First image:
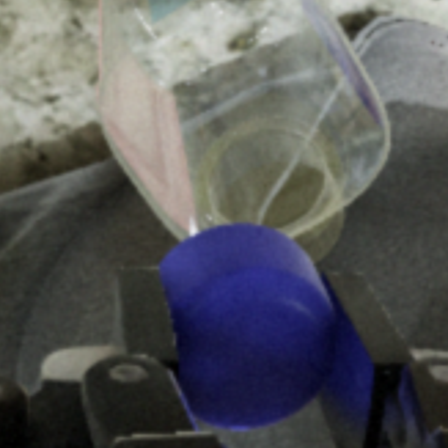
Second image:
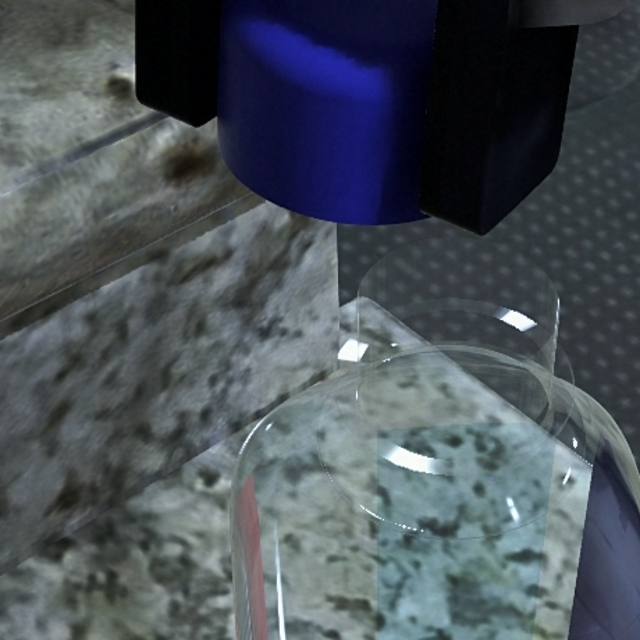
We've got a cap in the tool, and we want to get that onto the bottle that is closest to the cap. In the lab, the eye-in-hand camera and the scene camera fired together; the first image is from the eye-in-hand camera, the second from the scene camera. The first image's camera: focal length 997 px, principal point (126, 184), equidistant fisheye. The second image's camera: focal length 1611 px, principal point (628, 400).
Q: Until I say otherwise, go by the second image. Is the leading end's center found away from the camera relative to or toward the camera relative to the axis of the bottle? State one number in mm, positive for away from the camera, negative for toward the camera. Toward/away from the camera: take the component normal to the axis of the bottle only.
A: 2

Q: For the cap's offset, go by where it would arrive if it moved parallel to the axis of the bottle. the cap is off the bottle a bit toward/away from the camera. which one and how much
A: away, 2 mm

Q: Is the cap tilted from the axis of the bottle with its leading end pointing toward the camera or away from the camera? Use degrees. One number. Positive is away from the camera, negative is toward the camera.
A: -3

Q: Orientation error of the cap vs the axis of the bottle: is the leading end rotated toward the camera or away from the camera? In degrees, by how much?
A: toward, 3 degrees

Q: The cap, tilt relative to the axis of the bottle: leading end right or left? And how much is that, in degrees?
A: left, 4 degrees

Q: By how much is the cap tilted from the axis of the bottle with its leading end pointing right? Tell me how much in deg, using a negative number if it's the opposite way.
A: -4

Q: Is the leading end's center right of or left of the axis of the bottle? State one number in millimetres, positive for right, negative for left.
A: -12

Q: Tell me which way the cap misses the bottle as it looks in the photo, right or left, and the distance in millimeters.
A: Left, 12 millimeters
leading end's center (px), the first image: (233, 303)
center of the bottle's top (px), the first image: (280, 220)
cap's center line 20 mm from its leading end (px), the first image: (252, 363)
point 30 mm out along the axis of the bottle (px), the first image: (307, 305)
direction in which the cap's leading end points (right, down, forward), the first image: [-0.06, -0.37, 0.93]
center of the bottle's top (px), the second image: (459, 302)
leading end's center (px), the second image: (357, 145)
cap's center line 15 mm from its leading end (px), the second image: (365, 30)
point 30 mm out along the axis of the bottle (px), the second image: (467, 104)
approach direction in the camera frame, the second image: [-0.11, 0.70, 0.71]
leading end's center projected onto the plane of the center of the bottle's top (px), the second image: (359, 292)
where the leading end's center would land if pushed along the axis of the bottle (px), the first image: (220, 239)
